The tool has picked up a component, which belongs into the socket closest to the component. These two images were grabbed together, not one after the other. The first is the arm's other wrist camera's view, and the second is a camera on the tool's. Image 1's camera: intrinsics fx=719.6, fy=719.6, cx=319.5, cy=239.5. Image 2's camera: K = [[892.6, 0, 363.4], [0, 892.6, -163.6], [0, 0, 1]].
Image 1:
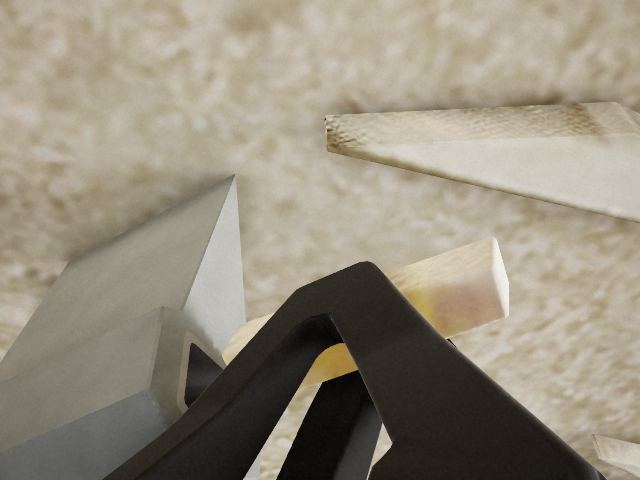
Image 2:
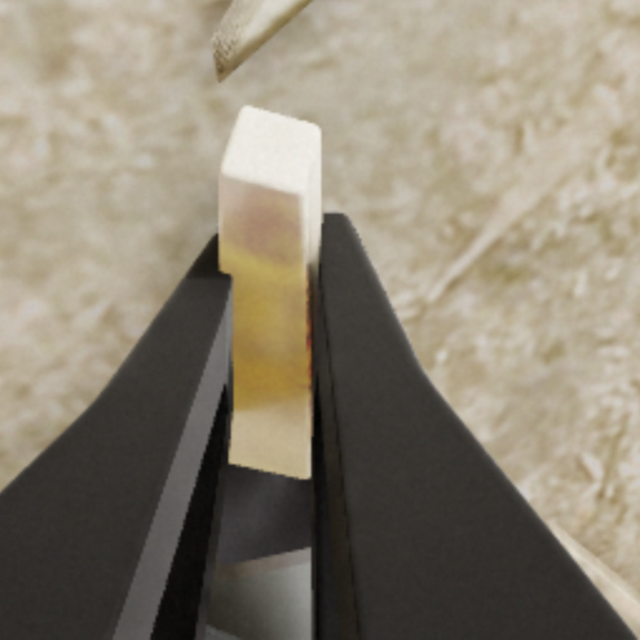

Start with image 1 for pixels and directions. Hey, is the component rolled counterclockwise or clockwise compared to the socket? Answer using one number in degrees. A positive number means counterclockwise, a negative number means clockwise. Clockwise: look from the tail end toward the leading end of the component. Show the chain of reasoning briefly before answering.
Across its leading end, its midline runs from (226, 339) to (259, 391)
Matched to the socket, that would run from (222, 348) to (261, 383)
So it's rolled about 21° clockwise
Answer: -21
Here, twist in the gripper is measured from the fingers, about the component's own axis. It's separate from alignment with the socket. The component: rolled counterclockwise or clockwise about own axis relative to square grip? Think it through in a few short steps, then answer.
Across its leading end, its midline runs from (226, 339) to (259, 391)
Square in the fingers, that would run from (224, 343) to (260, 388)
So it's rolled about 10° clockwise
Answer: clockwise
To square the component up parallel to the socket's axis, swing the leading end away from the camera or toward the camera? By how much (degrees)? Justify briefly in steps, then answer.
Leading end at (242, 366)
30 mm back along its center line: (400, 311)
If it were straight, that would be at (400, 299)
The difference has a component of 4.2 px toward the camera
At about 1.65 px/mm, that's 4.2 / 1.65 = 2.5 mm
Its tail end leans asin(2.5 / 30) = 5° that way, so its leading end points away from the camera
Answer: toward, 5°
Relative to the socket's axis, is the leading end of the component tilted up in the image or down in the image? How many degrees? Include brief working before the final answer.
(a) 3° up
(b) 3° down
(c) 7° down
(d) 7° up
Leading end at (242, 366)
30 mm back along its center line: (400, 311)
If it were straight, that would be at (400, 299)
The difference has a component of 11.1 px down in the image
At about 6.53 px/mm, that's 11.1 / 6.53 = 1.7 mm
Its tail end leans asin(1.7 / 30) = 3° that way, so its leading end points up in the image
Answer: a
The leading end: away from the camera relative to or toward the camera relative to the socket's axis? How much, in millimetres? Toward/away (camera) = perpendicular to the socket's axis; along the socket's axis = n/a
away, 3.4 mm
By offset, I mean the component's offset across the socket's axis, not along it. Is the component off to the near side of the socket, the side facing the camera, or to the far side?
far
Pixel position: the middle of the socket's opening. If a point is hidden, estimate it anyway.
(213, 393)
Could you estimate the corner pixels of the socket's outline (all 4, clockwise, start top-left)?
(191, 340), (239, 384), (235, 446), (182, 403)
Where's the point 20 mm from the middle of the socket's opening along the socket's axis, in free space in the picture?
(315, 350)
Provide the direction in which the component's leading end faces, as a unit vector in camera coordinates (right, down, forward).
[-0.85, 0.35, 0.40]
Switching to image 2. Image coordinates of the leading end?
(274, 433)
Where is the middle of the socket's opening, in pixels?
(272, 497)
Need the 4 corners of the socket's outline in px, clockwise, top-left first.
(209, 457), (320, 436), (340, 541), (216, 568)
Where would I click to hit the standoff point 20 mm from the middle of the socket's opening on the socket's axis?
(272, 372)
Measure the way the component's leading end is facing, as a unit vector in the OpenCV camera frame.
[-0.04, 0.91, 0.42]
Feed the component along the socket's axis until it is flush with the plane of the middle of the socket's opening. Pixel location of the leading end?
(274, 464)
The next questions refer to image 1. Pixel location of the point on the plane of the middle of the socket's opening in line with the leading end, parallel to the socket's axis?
(217, 376)
